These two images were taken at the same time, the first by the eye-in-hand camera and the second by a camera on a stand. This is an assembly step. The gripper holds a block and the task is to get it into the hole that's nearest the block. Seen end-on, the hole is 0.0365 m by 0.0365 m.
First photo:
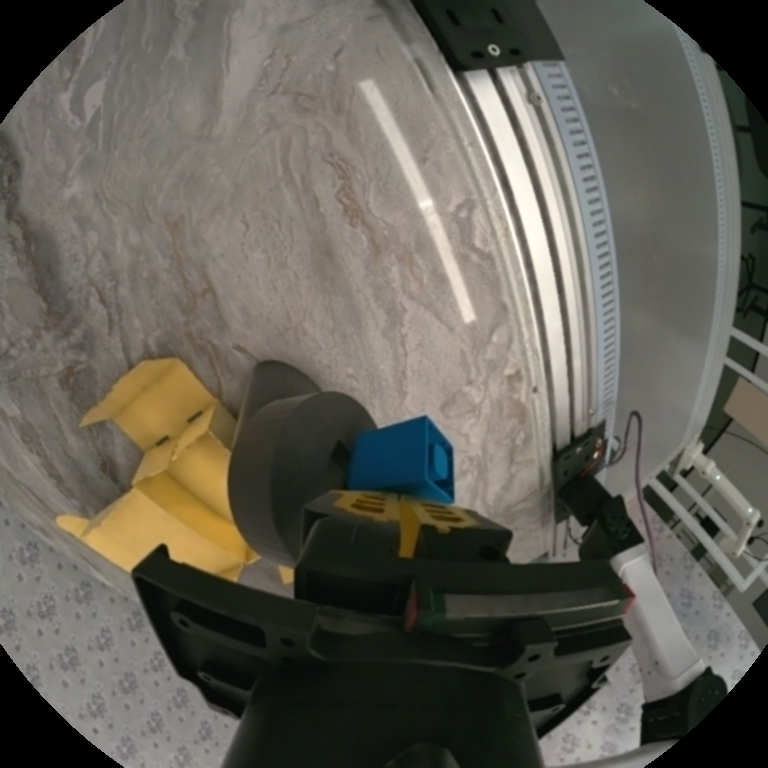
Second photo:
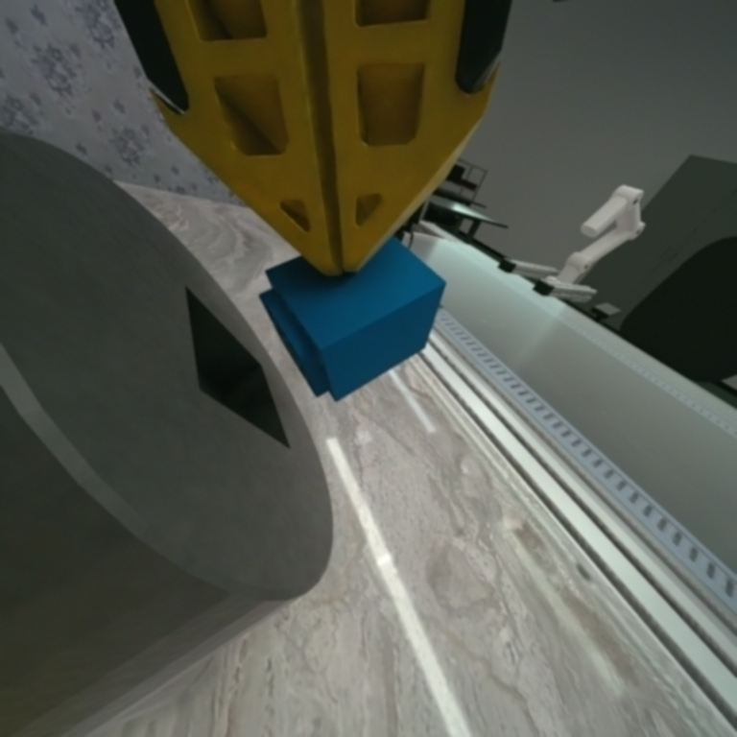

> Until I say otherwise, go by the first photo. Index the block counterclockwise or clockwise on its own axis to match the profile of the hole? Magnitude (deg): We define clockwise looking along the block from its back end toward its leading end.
9 degrees clockwise

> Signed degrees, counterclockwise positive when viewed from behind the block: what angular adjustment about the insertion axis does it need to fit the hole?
-9

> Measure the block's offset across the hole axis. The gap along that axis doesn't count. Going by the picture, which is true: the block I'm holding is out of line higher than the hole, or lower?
higher

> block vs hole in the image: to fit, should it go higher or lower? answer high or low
low
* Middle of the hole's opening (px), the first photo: [344, 485]
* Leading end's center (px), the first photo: [364, 476]
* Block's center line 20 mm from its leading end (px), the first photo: [398, 469]
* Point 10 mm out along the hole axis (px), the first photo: [359, 485]
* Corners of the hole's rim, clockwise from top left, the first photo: [338, 438], [369, 475], [350, 529], [312, 496]
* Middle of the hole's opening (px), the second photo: [241, 372]
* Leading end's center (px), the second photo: [289, 349]
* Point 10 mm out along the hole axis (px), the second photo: [274, 354]
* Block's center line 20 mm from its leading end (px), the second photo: [346, 320]
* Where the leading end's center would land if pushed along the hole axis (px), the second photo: [247, 372]
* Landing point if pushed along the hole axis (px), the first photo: [343, 476]

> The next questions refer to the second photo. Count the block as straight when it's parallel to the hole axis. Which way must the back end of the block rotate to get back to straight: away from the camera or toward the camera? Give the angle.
Toward the camera, 9°

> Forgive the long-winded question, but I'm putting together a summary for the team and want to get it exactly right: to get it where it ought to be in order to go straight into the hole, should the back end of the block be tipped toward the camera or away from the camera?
Toward
